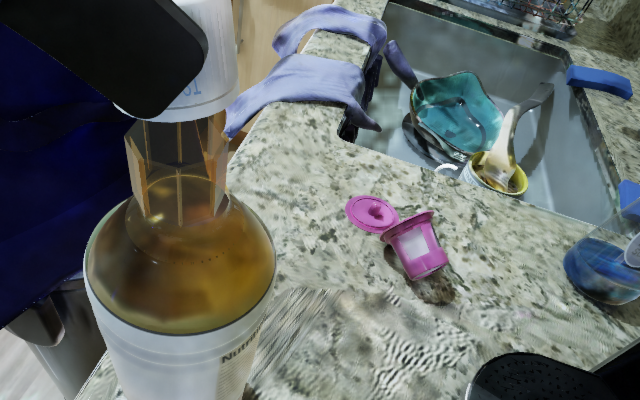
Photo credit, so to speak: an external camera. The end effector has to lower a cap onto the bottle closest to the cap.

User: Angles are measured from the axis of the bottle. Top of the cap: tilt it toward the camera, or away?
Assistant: Toward

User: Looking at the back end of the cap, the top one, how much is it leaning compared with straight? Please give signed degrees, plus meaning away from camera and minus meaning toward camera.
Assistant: +8°

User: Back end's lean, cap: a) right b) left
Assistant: b

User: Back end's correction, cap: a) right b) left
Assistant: a

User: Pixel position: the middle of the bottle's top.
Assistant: [178, 137]

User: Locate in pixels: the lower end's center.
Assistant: [177, 90]

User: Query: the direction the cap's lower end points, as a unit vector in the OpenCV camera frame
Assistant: [-0.04, 0.75, 0.66]

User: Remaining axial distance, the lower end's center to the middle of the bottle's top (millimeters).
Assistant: 13 mm

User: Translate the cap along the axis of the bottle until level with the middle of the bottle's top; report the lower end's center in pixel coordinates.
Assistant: [178, 131]
